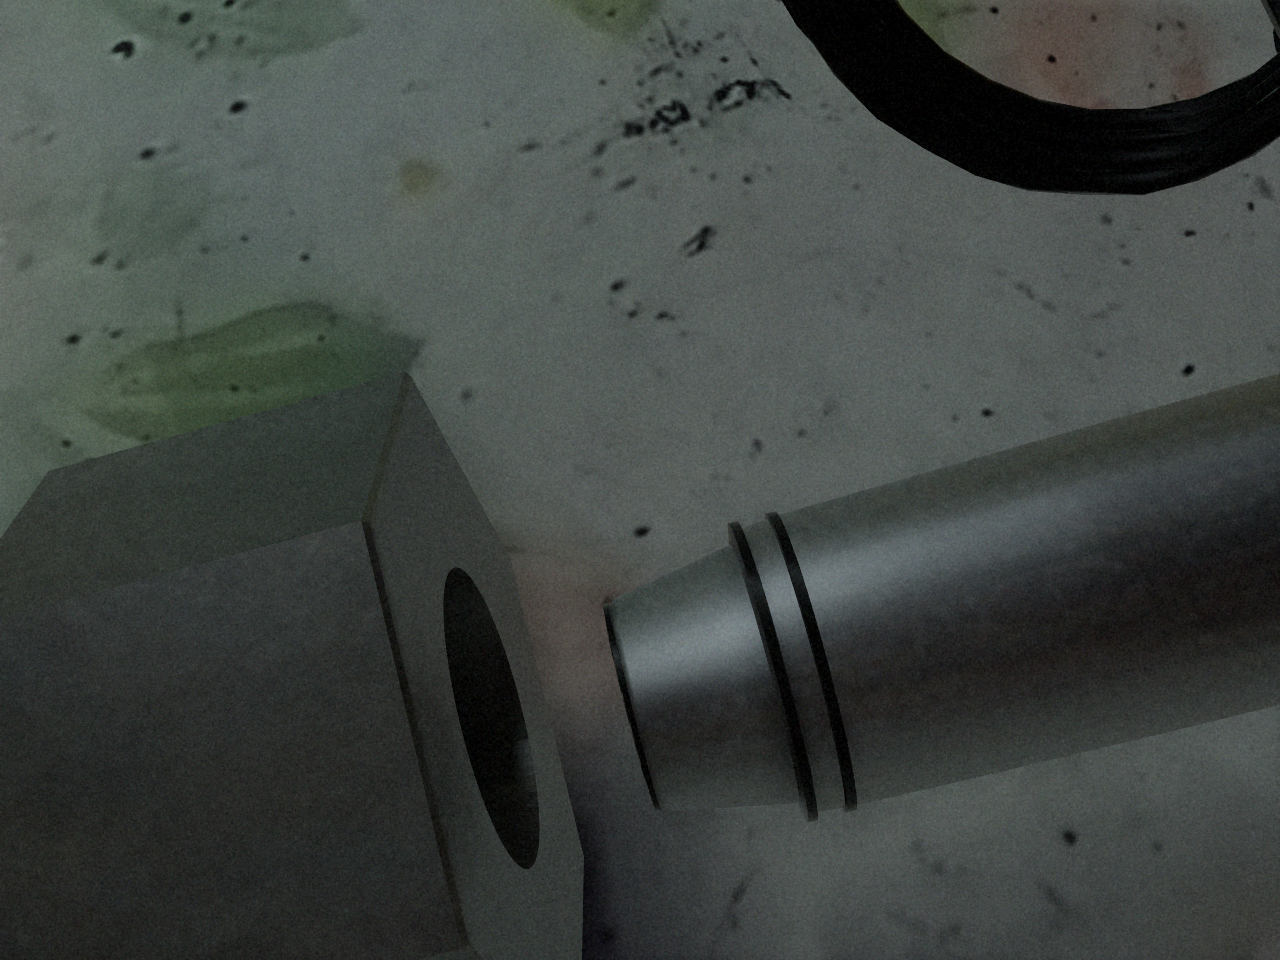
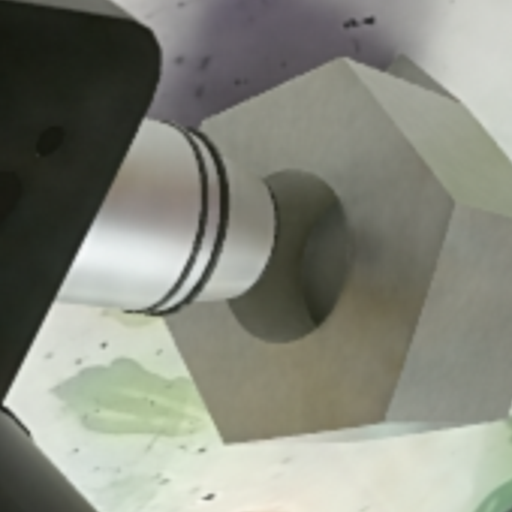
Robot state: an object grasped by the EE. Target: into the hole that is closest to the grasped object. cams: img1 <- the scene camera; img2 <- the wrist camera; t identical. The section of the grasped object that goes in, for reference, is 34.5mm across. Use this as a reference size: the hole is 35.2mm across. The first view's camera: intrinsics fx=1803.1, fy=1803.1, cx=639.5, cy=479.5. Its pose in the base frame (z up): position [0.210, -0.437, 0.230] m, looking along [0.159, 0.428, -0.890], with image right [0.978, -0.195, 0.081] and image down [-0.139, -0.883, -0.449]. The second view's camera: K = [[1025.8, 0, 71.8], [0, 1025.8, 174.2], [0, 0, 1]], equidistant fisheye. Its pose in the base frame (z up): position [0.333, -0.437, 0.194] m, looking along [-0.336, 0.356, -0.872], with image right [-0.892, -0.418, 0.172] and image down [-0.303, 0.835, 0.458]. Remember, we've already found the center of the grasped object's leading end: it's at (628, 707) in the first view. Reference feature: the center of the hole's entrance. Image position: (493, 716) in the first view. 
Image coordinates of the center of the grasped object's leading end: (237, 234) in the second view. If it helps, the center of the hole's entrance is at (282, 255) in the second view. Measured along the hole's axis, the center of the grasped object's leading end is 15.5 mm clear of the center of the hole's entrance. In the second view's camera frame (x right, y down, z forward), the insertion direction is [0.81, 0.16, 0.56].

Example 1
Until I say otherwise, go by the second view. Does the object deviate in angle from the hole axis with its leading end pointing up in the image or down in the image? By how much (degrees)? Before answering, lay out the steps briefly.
Leading end at (237, 234)
20 mm back along its center line: (151, 217)
If it were straight, that would be at (157, 220)
The difference has a component of 1.4 px up in the image
At about 5.65 px/mm, that's 1.4 / 5.65 = 0.2 mm
Its rear end leans asin(0.2 / 20) = 1° that way, so its leading end points down in the image
Final answer: Down, 1°

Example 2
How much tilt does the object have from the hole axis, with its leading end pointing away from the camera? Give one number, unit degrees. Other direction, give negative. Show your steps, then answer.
If it were straight, the object would be seen about 46° from end-on
It's seen about 52° from end-on
Its rear end leans 52 - 46 = 6° farther from the camera, so its leading end points closer to the camera
Final answer: -6
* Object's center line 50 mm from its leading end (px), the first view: (1057, 595)
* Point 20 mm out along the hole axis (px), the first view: (661, 672)
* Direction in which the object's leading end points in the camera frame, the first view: [-0.97, 0.25, 0.00]
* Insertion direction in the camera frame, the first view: [-0.96, 0.26, 0.09]
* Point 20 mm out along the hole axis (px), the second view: (210, 243)
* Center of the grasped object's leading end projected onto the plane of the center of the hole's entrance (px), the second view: (292, 244)
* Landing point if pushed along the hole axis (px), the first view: (496, 741)

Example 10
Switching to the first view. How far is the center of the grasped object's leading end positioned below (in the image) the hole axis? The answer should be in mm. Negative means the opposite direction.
2.9
